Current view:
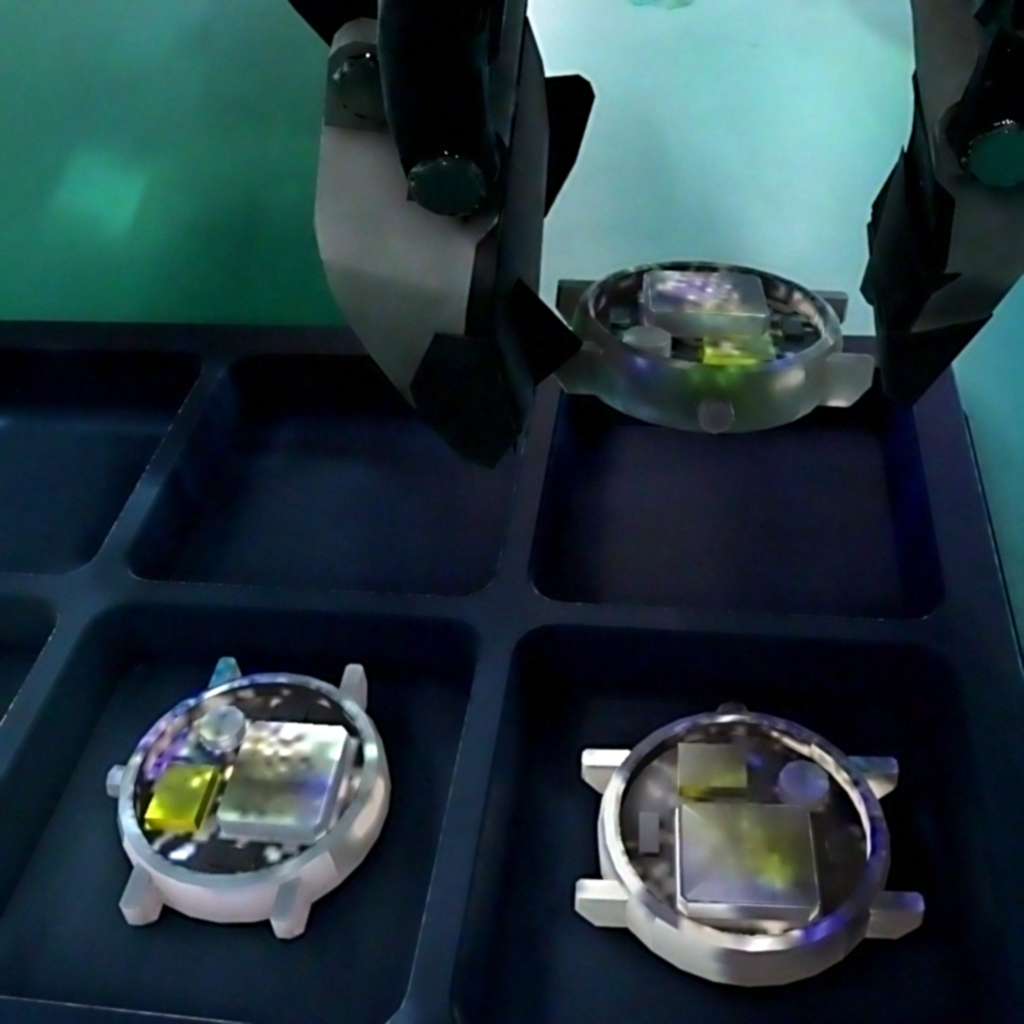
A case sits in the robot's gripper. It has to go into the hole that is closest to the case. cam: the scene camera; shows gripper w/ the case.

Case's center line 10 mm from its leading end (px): [708, 309]
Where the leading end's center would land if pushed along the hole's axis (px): [693, 528]
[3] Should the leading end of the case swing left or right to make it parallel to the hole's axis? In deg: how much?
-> Right, 4°
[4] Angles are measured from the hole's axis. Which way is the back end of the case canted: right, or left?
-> It's canted right.
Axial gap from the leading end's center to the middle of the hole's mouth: 30.0 mm
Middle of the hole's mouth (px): [731, 473]
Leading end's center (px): [700, 373]
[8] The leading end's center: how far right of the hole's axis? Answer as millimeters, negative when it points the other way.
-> -5.6
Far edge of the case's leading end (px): [703, 319]
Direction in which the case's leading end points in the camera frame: [-0.02, 0.82, 0.57]
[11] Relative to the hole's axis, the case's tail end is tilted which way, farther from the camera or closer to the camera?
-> Farther
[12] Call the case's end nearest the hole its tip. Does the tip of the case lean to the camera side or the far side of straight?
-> It leans to the camera side, by 8°.
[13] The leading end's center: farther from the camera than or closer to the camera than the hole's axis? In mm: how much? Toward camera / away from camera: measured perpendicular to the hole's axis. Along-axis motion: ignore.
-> Closer, 14.1 mm
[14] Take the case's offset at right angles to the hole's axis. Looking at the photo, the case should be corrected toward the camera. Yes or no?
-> No
